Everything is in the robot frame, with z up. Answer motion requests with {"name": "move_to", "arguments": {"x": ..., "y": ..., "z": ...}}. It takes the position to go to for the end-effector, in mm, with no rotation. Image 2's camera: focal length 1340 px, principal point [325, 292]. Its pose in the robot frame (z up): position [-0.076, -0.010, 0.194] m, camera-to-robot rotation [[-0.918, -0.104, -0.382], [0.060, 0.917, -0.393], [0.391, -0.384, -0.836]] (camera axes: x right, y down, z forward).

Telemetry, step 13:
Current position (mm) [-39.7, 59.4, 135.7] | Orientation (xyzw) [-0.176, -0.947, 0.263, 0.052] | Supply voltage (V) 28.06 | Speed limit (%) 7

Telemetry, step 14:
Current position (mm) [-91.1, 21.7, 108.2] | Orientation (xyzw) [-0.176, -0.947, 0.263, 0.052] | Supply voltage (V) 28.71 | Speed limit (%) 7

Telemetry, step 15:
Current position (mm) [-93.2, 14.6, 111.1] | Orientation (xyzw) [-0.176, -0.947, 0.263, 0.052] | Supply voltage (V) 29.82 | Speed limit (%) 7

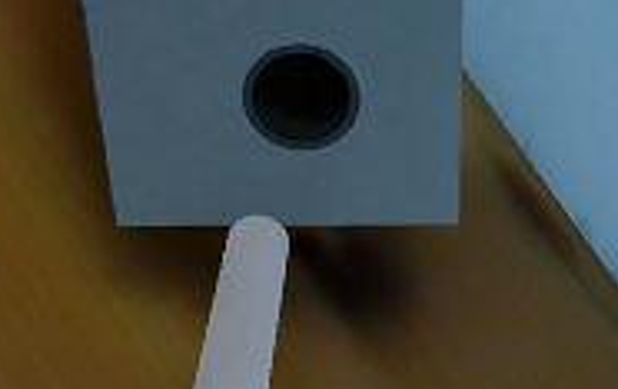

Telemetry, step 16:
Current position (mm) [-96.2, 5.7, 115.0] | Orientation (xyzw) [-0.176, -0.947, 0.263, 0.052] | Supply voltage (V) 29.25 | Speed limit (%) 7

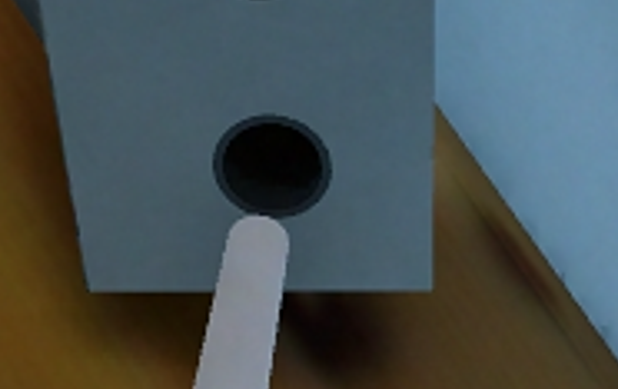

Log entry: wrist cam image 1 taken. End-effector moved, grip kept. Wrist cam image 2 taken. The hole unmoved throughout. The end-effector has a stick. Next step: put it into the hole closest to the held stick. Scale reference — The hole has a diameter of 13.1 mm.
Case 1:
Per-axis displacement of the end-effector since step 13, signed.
[-56.5, -53.7, -20.7]
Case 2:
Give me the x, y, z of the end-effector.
[-96.2, 5.7, 115.0]
